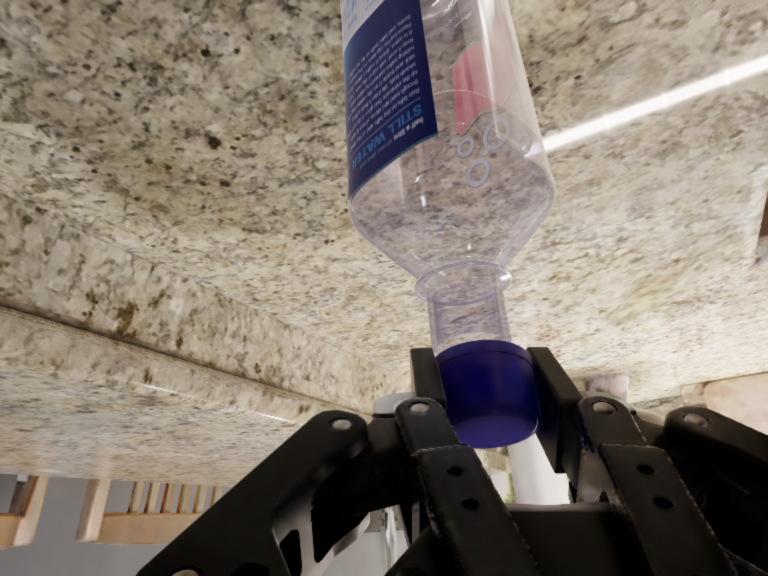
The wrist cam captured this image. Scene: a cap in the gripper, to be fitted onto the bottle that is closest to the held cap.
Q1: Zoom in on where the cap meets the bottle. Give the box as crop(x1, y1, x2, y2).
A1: crop(400, 290, 560, 450)
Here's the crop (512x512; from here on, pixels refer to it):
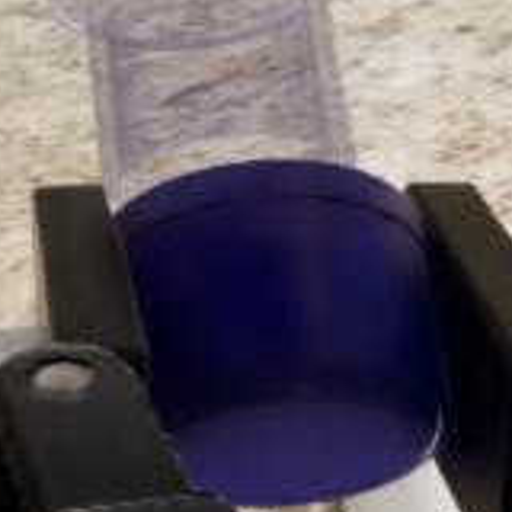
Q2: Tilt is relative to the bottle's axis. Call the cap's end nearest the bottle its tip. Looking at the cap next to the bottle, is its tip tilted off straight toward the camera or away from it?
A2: Its tip is tilted off away from the camera.
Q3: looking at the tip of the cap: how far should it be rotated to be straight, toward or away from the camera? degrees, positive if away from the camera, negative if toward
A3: -12°
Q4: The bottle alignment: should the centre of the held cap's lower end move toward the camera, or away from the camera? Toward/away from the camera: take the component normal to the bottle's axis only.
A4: toward
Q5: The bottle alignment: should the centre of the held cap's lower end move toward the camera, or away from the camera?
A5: toward
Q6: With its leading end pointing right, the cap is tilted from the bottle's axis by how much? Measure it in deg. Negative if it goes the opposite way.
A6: 0
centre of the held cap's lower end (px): [255, 240]
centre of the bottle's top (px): [228, 175]
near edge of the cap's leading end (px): [244, 159]
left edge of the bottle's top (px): [100, 191]
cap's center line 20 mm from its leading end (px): [282, 436]
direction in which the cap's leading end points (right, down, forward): [-0.01, -0.80, 0.60]
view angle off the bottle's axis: 72°
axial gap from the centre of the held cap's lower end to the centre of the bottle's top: 6.4 mm
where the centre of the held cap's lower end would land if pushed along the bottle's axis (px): [245, 178]
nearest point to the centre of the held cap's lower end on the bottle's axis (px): [237, 237]
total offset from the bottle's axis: 2.3 mm
